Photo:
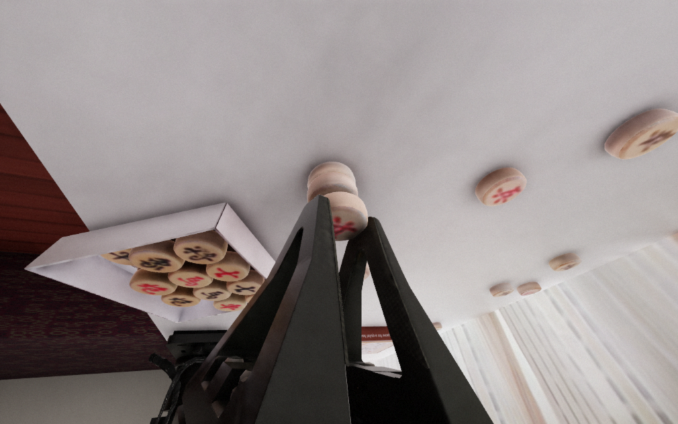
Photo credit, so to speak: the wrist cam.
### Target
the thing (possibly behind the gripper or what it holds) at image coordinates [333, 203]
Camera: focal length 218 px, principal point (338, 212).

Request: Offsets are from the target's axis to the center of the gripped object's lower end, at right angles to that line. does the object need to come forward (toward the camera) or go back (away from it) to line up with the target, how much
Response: back, 1.8 mm

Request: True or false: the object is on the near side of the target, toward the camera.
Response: True

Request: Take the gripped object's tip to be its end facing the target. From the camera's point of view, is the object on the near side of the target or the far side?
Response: The near side.

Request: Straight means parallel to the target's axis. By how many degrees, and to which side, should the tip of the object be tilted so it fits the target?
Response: 3° to the left

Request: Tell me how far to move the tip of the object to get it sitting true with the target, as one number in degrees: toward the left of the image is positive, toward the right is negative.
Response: 3°

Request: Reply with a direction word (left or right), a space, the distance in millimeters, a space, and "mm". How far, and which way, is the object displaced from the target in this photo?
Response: right 1.9 mm
